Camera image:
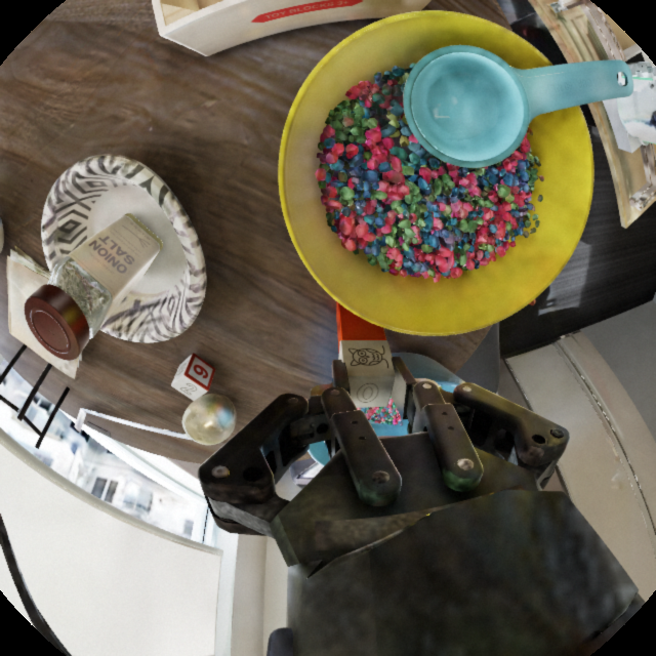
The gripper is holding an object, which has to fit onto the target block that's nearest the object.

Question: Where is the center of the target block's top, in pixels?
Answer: (362, 356)
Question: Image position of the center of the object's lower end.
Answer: (361, 356)
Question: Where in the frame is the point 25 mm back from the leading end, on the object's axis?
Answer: (366, 387)
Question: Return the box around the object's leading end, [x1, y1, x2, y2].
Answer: [337, 339, 387, 372]
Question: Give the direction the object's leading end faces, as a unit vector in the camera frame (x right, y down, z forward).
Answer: [-0.04, -0.63, 0.77]
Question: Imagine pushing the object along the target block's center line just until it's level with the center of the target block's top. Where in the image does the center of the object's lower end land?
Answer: (361, 354)
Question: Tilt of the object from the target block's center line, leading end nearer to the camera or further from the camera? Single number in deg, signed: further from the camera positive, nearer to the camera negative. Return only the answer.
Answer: 0
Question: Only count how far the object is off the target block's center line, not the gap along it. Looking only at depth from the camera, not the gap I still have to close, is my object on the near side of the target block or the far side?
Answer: It's on the near side.
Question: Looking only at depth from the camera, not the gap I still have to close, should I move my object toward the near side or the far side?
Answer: Toward the far side.
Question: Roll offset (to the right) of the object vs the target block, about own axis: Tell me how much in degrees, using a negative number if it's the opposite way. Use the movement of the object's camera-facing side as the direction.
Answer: 2
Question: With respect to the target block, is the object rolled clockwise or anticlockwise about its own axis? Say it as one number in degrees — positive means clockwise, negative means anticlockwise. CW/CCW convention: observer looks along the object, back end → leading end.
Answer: 2
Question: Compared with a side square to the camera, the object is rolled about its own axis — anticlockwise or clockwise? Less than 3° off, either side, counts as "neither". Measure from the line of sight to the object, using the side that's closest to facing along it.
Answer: clockwise
